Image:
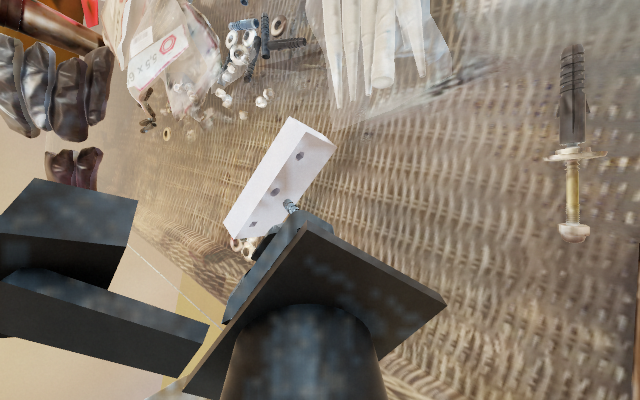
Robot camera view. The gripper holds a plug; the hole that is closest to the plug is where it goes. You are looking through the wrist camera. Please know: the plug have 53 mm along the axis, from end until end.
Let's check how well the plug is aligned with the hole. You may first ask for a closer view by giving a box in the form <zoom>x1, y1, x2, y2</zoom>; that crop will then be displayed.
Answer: <zoom>230, 150, 330, 250</zoom>
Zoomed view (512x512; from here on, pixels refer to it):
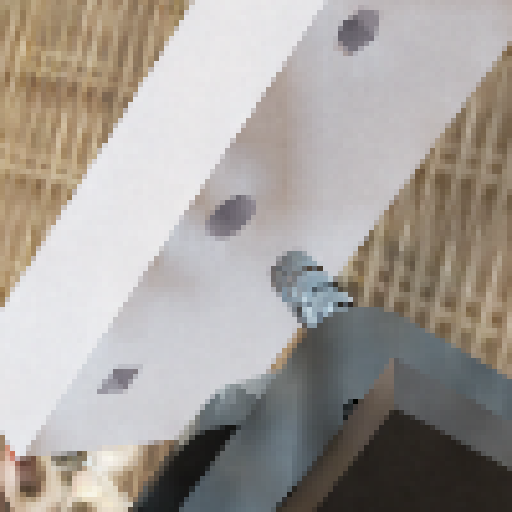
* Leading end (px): [286, 264]
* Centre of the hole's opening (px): [231, 216]
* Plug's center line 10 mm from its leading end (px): [318, 303]
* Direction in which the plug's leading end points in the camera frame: [-0.60, -0.65, 0.47]
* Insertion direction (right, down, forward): [-0.62, -0.66, 0.42]
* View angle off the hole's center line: 56 degrees
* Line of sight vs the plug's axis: 57 degrees
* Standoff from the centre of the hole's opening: 14.2 mm
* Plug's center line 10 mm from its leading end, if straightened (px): [319, 304]
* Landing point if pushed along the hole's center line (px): [241, 210]
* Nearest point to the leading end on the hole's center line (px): [276, 270]

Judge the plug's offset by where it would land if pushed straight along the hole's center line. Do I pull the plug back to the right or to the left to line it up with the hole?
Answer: left

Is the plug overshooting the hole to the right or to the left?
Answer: right
